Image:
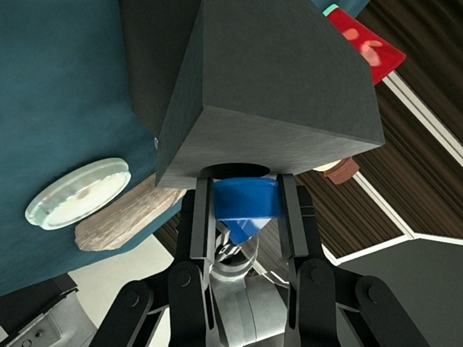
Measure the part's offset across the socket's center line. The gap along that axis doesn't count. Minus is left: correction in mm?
-5 mm
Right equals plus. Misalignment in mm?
5 mm
